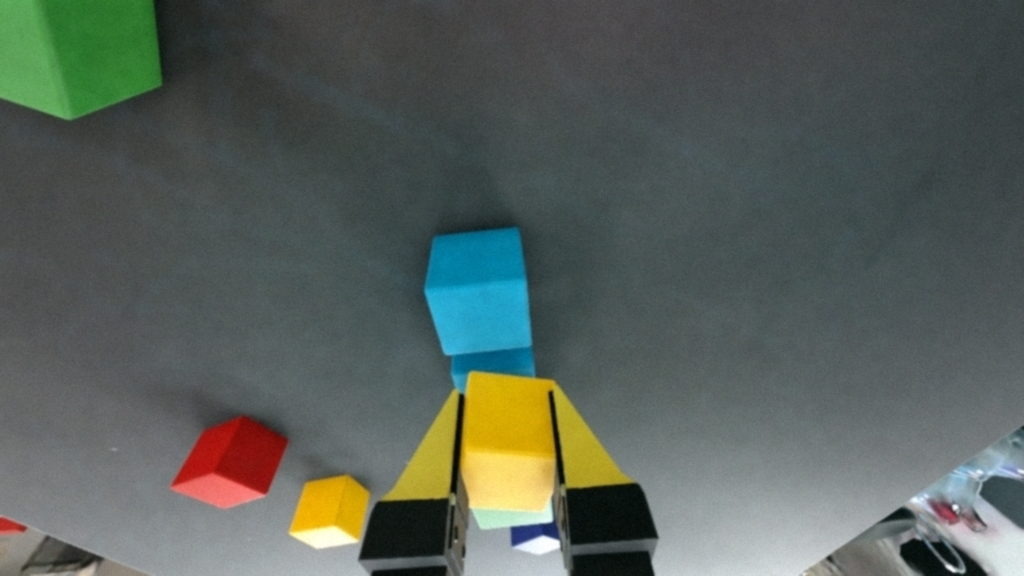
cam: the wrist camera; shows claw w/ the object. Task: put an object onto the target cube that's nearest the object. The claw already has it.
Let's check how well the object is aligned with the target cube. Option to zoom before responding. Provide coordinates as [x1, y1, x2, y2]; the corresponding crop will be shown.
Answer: [380, 280, 630, 530]
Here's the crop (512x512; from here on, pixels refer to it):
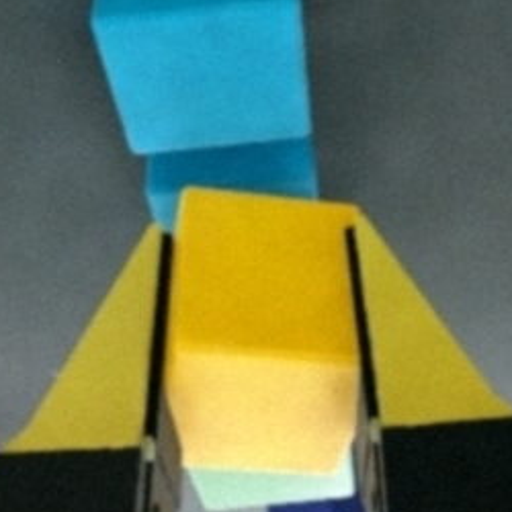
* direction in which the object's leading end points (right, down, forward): [-0.05, -0.54, 0.84]
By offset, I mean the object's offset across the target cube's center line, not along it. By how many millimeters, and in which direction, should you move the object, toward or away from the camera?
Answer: 4 mm away from the camera
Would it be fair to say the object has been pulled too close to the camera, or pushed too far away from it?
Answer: pulled
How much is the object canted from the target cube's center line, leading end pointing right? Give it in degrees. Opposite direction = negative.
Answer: 1
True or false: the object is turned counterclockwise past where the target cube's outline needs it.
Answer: False
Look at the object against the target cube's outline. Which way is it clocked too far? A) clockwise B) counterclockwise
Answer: A
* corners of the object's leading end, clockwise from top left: (183, 183), (360, 203), (319, 315), (160, 300)
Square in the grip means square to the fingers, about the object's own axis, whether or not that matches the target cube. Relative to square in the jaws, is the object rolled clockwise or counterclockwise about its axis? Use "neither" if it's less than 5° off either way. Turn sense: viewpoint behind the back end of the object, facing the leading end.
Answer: clockwise
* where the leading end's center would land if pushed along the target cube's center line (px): (254, 219)
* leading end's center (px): (256, 253)
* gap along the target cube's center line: 7 mm
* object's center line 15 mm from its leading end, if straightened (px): (260, 335)
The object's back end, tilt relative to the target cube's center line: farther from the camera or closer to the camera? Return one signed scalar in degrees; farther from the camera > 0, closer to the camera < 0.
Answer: -8
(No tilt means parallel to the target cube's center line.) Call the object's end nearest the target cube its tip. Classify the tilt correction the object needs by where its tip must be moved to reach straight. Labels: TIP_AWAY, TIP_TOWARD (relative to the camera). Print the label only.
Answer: TIP_TOWARD
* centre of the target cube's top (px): (239, 233)
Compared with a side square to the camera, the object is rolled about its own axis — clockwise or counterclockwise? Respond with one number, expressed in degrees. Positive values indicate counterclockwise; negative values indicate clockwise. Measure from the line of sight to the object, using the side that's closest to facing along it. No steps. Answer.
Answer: -12
